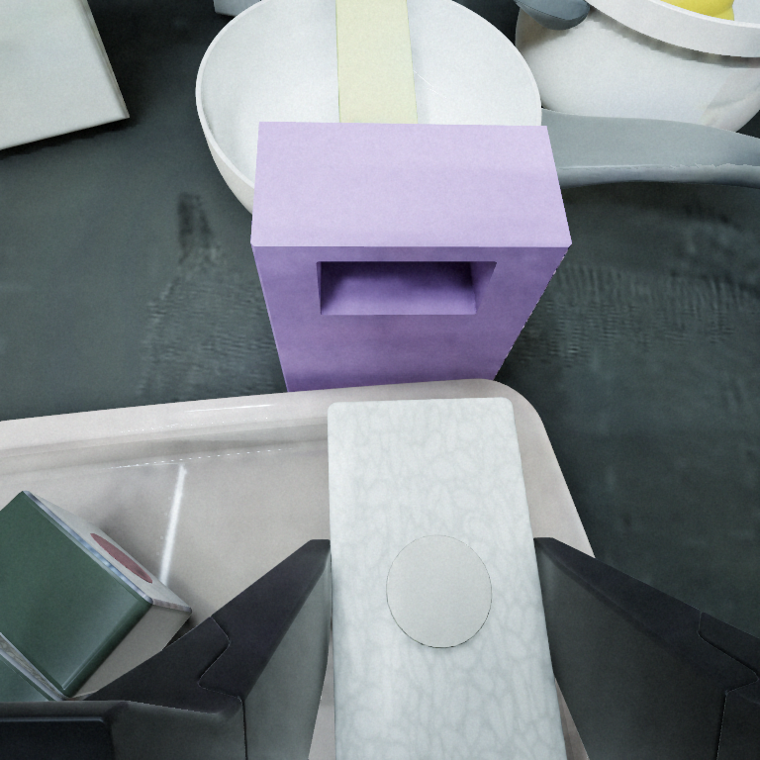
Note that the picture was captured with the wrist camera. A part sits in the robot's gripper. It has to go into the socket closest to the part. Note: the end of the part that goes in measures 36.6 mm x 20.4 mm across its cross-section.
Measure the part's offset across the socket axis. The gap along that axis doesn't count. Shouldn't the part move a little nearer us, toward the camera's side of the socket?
Yes
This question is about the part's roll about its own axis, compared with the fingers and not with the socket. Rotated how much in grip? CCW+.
-4°
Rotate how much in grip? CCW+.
+4°
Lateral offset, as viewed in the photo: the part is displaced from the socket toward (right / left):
Right
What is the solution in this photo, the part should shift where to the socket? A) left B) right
A
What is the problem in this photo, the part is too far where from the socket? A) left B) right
B
